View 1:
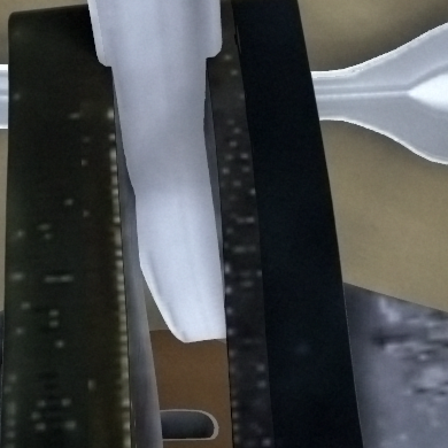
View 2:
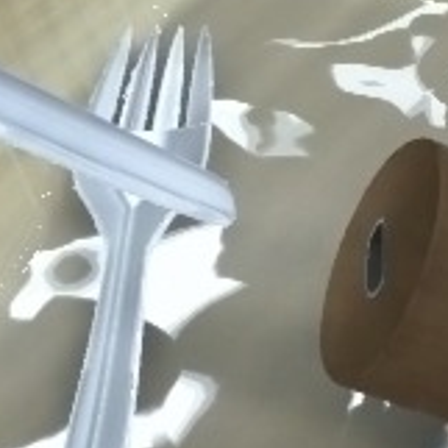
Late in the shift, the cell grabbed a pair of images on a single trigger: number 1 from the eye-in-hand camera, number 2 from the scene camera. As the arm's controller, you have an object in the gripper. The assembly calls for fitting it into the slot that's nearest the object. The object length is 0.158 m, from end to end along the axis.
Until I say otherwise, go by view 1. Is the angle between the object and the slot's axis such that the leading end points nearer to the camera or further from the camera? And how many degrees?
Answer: 19.8 deg further
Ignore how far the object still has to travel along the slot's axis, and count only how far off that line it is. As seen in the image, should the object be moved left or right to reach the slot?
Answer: Left
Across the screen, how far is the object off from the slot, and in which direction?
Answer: 2 mm to the right
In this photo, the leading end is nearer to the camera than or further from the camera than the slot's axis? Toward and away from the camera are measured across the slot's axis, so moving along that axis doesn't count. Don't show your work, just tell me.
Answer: Further
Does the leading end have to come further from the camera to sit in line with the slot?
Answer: No
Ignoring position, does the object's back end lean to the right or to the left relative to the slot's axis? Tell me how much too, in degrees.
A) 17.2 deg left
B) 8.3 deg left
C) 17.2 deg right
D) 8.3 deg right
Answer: B
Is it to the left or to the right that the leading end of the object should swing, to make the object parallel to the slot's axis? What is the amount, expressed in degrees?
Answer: 8.3 deg left
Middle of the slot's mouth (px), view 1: [175, 424]
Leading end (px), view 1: [207, 335]
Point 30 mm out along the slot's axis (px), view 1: [201, 303]
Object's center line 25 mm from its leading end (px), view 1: [191, 268]
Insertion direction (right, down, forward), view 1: [-0.11, 0.68, 0.73]
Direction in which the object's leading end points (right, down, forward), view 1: [0.10, 0.43, 0.90]
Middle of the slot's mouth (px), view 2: [375, 259]
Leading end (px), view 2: [232, 207]
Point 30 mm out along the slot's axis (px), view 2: [162, 183]
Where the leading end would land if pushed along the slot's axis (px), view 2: [367, 256]
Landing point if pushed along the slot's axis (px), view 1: [190, 410]
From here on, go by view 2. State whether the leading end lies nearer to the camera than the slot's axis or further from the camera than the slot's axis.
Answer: Further
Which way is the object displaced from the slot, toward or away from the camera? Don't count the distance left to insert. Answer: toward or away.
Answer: away
